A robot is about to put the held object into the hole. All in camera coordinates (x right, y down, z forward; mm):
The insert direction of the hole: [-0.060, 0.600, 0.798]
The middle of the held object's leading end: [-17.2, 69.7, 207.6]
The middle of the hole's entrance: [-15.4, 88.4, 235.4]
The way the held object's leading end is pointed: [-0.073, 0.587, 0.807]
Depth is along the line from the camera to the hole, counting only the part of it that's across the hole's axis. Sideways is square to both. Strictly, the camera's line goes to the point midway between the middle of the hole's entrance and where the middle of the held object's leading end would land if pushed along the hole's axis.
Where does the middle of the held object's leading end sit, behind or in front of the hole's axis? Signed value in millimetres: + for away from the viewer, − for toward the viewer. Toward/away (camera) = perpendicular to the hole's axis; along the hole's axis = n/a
-1.6

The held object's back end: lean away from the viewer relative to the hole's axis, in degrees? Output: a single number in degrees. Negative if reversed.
-1.0

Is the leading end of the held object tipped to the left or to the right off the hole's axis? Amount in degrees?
Left, 0.7°

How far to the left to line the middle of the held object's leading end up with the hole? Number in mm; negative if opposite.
-3.9
